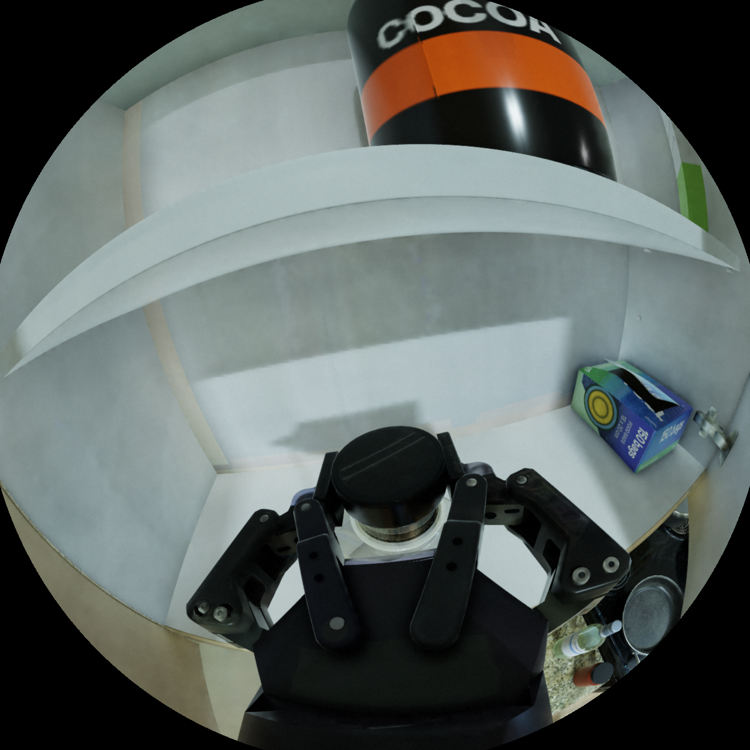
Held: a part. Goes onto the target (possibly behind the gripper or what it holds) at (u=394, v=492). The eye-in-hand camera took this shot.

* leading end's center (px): (393, 485)
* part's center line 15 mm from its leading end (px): (387, 465)
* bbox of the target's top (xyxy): [350, 461, 439, 530]
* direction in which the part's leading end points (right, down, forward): [0.22, 0.90, 0.38]
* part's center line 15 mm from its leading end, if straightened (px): (390, 465)
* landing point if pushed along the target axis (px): (395, 496)
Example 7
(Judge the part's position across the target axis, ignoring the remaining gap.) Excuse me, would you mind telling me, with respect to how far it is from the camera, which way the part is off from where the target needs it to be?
Too near the camera
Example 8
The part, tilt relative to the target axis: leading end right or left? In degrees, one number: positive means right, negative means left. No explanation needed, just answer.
4.2
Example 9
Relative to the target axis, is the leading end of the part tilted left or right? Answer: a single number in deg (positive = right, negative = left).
4.2
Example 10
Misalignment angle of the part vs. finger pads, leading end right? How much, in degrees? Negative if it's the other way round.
0.2
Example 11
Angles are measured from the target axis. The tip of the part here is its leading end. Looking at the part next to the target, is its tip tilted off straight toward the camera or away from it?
Its tip is tilted off toward the camera.
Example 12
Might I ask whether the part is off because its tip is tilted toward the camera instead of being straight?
Yes
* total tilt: 5.2°
